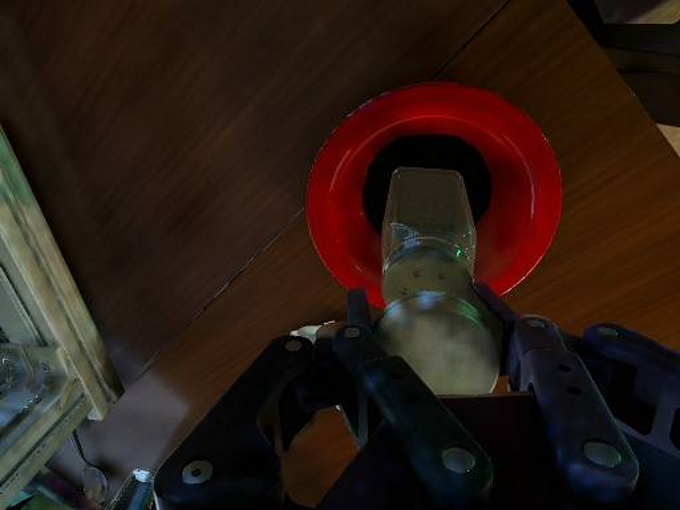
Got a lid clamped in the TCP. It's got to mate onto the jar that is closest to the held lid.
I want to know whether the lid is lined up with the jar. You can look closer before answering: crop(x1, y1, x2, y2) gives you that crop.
crop(330, 200, 550, 420)
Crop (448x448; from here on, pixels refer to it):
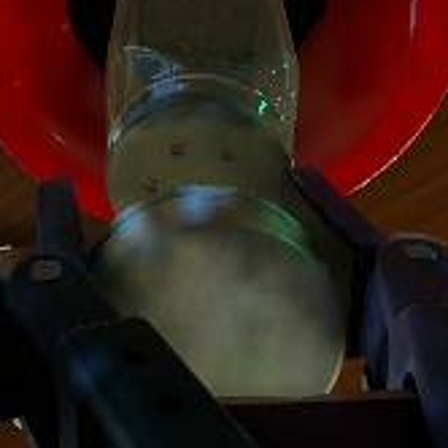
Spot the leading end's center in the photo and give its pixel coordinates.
(204, 303)
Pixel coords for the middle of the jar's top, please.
(198, 189)
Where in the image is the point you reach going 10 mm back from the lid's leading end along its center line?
(217, 336)
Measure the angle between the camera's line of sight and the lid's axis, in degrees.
35
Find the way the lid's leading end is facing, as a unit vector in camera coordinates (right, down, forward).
[0.00, -0.32, 0.95]
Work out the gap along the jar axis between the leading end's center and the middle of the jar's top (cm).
3.60
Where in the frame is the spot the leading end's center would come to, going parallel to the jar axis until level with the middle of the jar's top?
(197, 190)
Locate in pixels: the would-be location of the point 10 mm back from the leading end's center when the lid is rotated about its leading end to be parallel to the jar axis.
(207, 344)
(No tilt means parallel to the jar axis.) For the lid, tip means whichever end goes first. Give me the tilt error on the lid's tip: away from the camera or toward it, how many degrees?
Away from the camera, 9°
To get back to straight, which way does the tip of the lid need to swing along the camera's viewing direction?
Toward the camera
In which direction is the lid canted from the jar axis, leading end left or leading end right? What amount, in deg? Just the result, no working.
10° left
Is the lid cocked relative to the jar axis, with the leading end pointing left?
yes
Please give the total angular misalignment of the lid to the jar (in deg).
14
